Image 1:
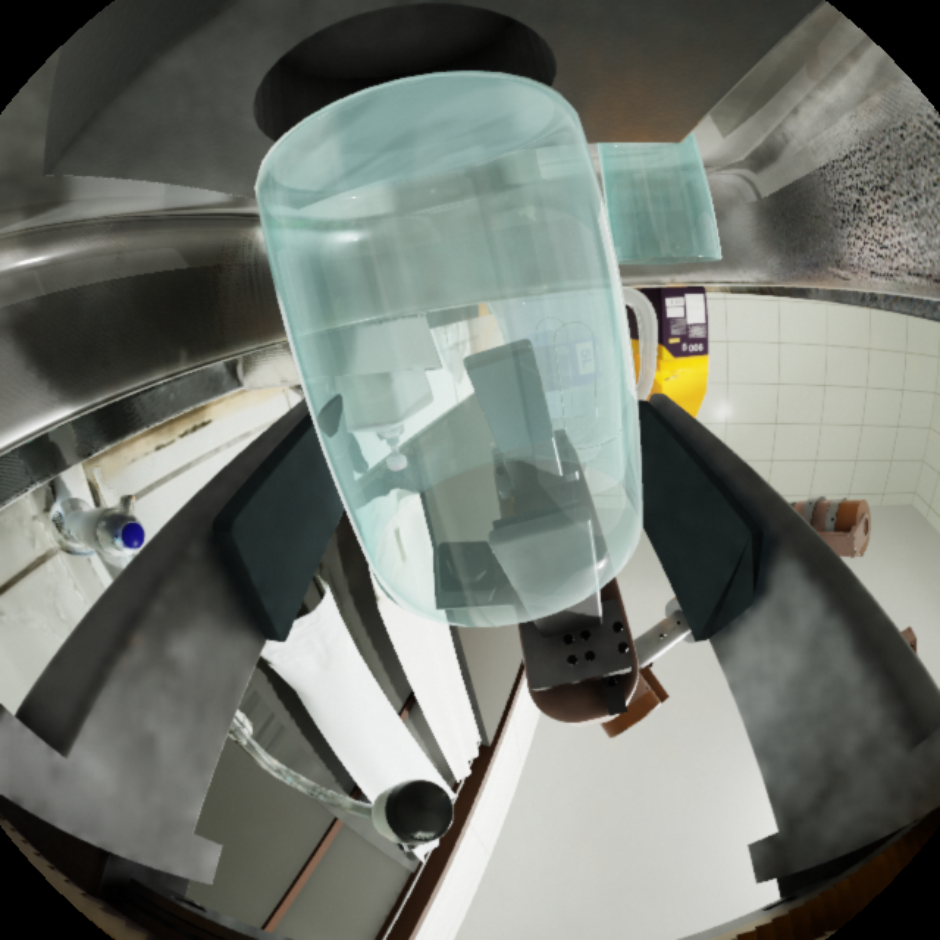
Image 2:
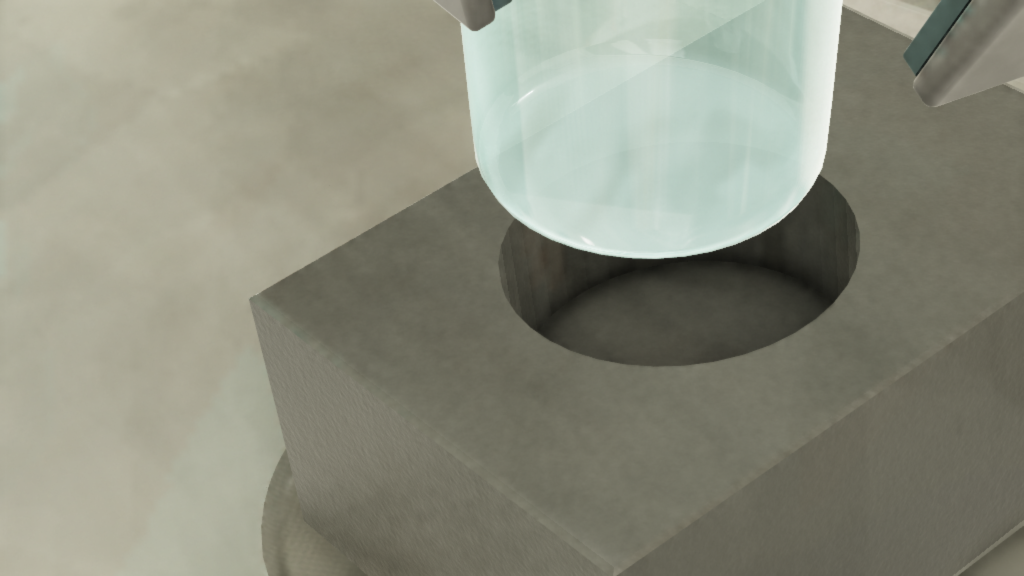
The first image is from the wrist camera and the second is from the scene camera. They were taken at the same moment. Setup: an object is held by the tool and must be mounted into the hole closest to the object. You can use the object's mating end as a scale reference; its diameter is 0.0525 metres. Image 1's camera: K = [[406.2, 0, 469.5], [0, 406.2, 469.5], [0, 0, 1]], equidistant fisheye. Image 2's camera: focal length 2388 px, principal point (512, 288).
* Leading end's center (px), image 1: (413, 142)
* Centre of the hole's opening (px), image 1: (406, 96)
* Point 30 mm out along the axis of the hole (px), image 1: (431, 241)
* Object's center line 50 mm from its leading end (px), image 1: (481, 424)
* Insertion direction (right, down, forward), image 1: [-0.16, -0.91, -0.38]
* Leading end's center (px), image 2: (649, 154)
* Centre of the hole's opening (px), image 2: (677, 247)
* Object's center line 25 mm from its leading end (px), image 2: (649, 11)
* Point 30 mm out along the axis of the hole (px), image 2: (660, 78)
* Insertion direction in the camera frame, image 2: [0.12, 0.77, 0.62]
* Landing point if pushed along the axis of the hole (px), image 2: (657, 226)
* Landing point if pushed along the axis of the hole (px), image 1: (402, 79)

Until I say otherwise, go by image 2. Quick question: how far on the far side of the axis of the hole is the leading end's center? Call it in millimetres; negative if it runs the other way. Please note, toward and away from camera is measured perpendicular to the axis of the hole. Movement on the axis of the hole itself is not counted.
6

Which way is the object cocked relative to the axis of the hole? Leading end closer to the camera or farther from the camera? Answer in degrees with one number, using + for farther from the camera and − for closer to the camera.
2

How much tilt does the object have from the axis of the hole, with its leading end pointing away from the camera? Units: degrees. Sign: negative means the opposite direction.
2

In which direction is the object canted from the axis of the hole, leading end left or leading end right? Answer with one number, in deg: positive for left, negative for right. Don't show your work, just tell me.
5

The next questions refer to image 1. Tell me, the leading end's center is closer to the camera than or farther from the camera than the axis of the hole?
Closer

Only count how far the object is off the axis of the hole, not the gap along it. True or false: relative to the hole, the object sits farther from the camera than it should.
False
